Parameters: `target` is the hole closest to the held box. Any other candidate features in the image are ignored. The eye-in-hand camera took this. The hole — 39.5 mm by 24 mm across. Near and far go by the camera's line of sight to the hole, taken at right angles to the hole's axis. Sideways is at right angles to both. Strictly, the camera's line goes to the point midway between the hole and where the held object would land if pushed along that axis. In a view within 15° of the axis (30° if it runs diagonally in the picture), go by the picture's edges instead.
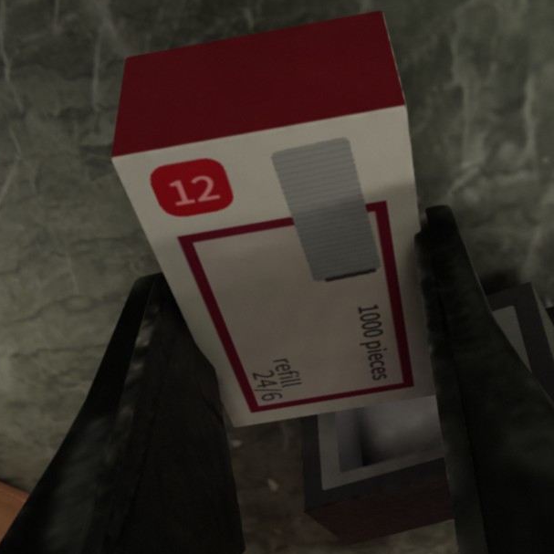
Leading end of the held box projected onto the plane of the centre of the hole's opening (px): (381, 414)
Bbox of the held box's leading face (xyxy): [232, 298, 439, 428]
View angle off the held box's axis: 35 degrees
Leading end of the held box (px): (330, 360)
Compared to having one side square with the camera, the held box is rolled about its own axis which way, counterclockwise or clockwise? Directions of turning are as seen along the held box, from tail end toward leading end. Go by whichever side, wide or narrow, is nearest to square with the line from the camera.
Clockwise
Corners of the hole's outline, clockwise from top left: (331, 373), (496, 320), (522, 422), (340, 473)
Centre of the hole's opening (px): (419, 396)
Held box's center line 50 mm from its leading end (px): (280, 173)
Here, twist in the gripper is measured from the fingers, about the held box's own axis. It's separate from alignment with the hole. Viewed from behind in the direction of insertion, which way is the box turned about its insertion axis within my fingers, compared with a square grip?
Anticlockwise
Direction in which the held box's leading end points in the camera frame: [0.15, 0.69, 0.70]
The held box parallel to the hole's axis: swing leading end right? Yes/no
Yes
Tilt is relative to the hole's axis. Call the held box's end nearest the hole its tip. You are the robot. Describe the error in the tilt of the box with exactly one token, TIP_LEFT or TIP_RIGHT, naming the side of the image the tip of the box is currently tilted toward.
TIP_LEFT
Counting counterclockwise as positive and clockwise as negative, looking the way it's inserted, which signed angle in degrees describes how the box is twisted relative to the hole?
2°
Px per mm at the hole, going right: 4.7
